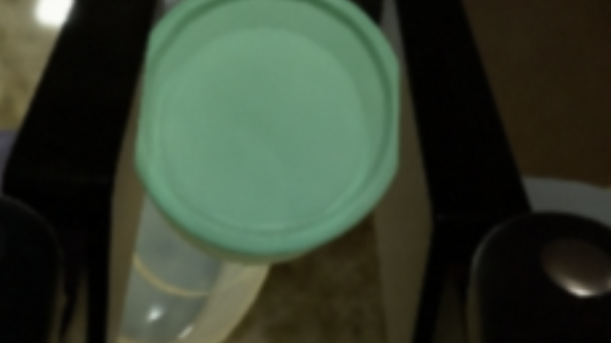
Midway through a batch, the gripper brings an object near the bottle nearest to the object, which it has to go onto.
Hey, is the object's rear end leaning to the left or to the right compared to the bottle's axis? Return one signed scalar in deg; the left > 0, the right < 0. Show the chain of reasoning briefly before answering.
Leading end at [257, 145]
20 mm back along its center line: [268, 107]
If it were straight, that would be at [294, 106]
The difference has a component of 25.2 px to the left
At about 11.3 px/mm, that's 25.2 / 11.3 = 2.2 mm
Its rear end leans asin(2.2 / 20) = 6° that way, so its leading end points to the right
Answer: +6
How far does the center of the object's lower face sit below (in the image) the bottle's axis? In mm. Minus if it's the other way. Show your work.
Leading end at [257, 145], bottle at [204, 212]
Gap along the axis ≈ 21.3 mm
Pushed straight on, it lands at [230, 175]
Its miss has a component of 37.9 px toward the top of the picture
Scale that way ≈ 8.11 px/mm
Offset = 37.9 / 8.11 = 4.7 mm
Answer: -4.7
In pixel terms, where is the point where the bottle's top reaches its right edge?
[279, 214]
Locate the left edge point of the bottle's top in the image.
[125, 210]
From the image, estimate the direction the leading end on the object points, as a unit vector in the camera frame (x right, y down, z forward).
[-0.12, 0.34, 0.93]
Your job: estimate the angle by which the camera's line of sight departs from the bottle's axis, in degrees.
9
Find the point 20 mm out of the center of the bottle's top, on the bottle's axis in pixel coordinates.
[225, 191]
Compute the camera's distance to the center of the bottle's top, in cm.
12.3 cm
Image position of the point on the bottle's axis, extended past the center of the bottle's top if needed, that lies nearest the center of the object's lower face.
[226, 189]
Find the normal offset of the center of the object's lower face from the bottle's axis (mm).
5.6
